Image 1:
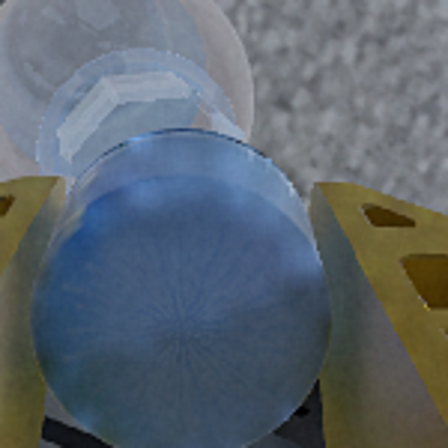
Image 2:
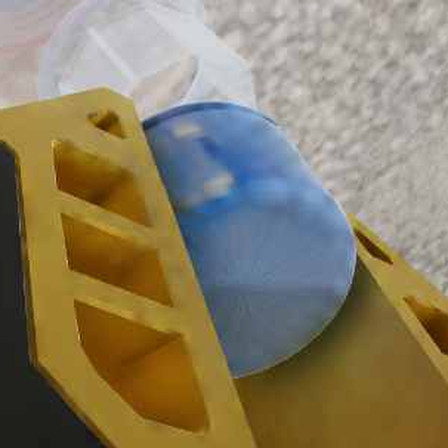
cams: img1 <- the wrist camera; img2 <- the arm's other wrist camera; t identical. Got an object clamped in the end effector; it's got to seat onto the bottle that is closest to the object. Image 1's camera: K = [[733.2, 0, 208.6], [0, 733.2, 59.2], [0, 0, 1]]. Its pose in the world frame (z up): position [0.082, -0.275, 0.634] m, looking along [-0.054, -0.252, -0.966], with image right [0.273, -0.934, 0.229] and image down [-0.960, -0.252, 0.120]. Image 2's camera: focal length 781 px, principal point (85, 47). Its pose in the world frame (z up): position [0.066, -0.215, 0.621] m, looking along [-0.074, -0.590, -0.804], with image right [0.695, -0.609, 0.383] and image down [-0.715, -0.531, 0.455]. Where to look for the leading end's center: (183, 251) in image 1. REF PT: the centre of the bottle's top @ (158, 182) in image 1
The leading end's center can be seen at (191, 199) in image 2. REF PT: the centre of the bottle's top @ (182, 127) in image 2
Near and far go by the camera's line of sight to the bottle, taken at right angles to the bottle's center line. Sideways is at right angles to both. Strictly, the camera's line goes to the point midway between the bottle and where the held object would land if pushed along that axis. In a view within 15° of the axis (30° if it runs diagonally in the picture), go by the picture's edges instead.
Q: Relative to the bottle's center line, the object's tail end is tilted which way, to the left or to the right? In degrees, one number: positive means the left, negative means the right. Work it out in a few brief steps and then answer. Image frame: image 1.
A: Leading end at (183, 251)
10 mm back along its center line: (182, 287)
If it were straight, that would be at (201, 284)
The difference has a component of 18.2 px to the left
At about 9.05 px/mm, that's 18.2 / 9.05 = 2.0 mm
Its tail end leans asin(2.0 / 10) = 12° that way, so its leading end points to the right
Final answer: 12

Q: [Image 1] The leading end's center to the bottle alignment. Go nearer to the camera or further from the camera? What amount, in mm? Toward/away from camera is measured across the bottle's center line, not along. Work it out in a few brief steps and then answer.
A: Image 1: leading end at (183, 251), bottle at (158, 182)
Image 2: leading end at (191, 199), bottle at (182, 127)
Let g be the gap along the axis, d the offset away from image 1's camera, and s the offset to the right in image 1
s ≈ -1.5 mm
In image 1 it looks 9.0 mm out along the axis: 0.32 g + 0.95 d + 0.02 s = 9.0
In image 2 it looks 8.4 mm out along the axis: 0.71 g + 0.52 d + 0.47 s = 8.4
Solving: g = 7.8 mm, d = 6.9 mm
Final answer: nearer, 6.9 mm
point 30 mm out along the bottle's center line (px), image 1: (210, 271)
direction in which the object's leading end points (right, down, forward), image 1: [-0.02, -0.15, 0.99]
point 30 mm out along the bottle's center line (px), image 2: (307, 268)
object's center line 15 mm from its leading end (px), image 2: (229, 269)
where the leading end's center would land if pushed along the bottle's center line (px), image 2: (166, 168)
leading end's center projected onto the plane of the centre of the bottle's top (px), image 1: (172, 230)

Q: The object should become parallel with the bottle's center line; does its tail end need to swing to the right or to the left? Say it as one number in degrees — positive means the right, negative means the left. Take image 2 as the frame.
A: 6

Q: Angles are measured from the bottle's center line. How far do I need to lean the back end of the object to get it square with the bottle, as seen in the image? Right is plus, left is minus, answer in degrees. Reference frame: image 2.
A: 6°
